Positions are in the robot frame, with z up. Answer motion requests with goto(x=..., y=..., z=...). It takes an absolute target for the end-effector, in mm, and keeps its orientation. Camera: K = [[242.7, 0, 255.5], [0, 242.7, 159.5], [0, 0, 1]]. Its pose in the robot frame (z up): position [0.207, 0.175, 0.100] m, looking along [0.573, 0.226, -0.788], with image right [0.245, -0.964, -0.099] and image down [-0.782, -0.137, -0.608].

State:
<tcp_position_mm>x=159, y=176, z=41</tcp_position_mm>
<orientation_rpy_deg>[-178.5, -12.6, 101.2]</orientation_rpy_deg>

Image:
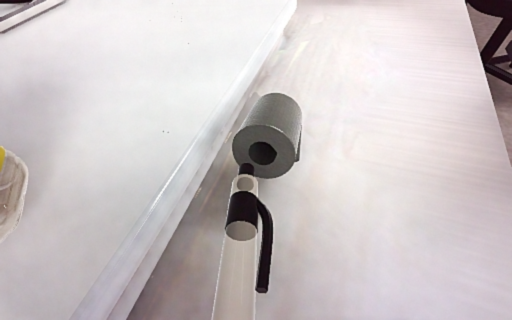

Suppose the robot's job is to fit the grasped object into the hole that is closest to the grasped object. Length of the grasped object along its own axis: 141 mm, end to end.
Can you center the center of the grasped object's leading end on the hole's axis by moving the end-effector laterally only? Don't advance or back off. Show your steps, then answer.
Now at x=159, y=176, z=41
Move by x=-1, y=-3, z=-4
x: 159 - 1 = 158
y: 176 - 3 = 173
z: 41 - 4 = 37
Answer: goto(x=158, y=173, z=37)
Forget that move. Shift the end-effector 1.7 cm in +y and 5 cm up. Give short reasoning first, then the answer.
Now at x=159, y=176, z=41
Move by x=0, y=17, z=50
x: 159 + 0 = 159
y: 176 + 17 = 193
z: 41 + 50 = 91
Answer: goto(x=159, y=193, z=91)
